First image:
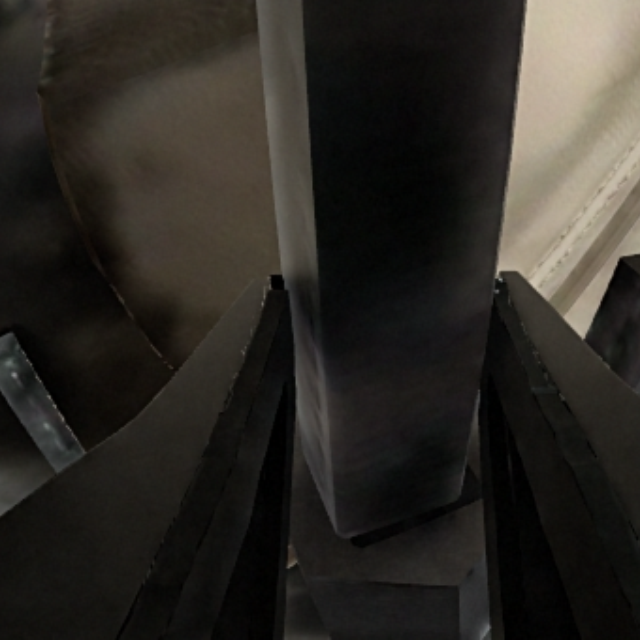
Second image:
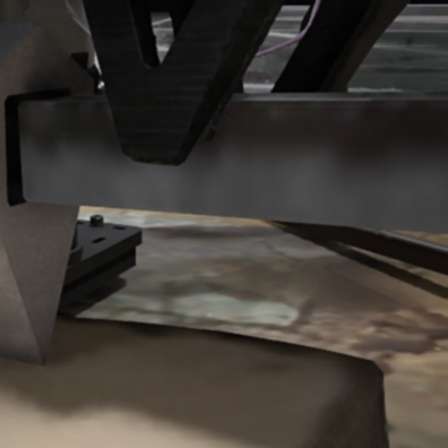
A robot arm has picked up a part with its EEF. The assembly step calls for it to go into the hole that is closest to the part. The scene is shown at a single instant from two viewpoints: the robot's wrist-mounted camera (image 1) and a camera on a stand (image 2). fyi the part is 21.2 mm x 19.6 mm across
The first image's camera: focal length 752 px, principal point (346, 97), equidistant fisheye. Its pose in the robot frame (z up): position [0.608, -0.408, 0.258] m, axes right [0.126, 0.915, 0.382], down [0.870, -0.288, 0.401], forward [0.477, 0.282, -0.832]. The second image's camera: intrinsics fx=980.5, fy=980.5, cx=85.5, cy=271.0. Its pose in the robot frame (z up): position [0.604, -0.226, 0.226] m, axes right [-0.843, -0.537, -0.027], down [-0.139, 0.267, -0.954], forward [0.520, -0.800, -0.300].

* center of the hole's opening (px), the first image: (396, 475)
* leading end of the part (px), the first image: (380, 473)
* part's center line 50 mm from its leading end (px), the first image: (382, 254)
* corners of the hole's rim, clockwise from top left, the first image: (311, 452), (432, 406), (488, 495), (355, 550)
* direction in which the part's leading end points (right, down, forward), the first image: [0.02, 0.86, 0.50]
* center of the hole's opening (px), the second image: (40, 145)
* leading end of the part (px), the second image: (55, 146)
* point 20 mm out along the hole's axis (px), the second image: (126, 152)
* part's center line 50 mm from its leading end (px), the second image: (278, 153)
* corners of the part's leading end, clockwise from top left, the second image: (17, 101), (84, 94), (88, 187), (23, 202)
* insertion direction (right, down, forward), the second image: [-0.84, -0.14, 0.52]
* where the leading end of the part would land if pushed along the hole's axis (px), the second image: (48, 146)
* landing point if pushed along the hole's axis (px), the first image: (380, 478)

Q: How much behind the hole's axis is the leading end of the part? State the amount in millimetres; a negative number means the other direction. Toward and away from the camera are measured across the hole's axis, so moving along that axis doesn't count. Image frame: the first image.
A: -0.2

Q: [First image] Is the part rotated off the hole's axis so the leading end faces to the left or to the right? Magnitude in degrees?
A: left, 6°

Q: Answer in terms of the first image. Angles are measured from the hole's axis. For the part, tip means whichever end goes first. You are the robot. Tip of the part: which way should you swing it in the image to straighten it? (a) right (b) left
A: a

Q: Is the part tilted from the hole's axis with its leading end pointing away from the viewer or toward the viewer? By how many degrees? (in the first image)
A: away, 2°

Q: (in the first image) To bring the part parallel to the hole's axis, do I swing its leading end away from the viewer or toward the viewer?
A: toward

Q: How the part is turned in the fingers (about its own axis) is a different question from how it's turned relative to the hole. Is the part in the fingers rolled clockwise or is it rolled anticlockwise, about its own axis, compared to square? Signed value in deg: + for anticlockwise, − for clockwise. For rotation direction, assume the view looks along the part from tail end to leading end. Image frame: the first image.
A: +21
